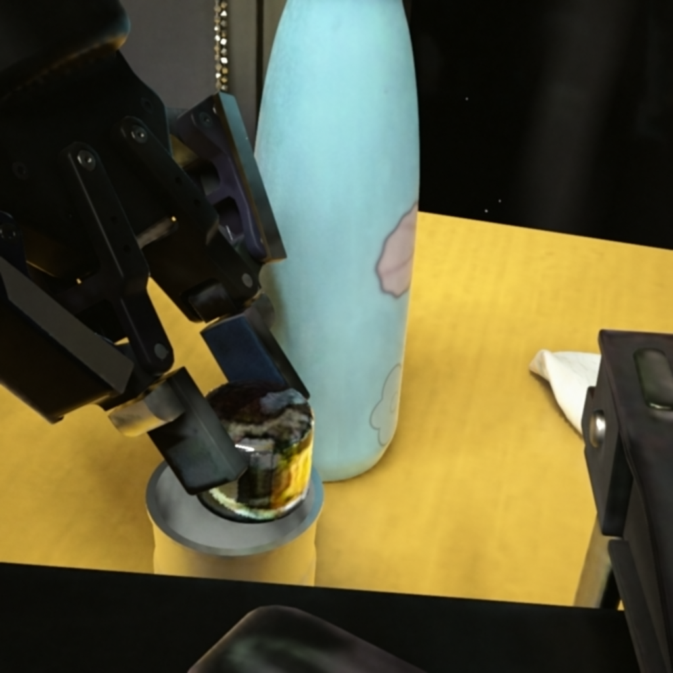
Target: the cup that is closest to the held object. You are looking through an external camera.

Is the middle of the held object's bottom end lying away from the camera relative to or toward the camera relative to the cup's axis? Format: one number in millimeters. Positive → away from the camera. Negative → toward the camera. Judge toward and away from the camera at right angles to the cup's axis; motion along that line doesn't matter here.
0.8
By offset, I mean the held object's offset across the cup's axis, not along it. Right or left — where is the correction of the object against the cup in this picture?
Left
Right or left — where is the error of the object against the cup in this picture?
Right
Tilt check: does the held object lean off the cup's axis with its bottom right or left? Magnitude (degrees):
0°
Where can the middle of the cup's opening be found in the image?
[235, 493]
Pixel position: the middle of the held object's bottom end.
[251, 485]
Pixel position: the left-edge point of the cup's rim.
[154, 494]
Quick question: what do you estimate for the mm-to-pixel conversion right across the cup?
3.1
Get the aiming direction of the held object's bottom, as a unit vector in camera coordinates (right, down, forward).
[-0.05, 0.83, 0.55]
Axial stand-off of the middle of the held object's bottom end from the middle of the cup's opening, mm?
2.7 mm
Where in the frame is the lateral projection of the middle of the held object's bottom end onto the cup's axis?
[235, 487]
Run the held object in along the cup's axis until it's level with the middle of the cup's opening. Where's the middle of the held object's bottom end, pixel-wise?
[251, 491]
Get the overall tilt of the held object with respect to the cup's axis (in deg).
1
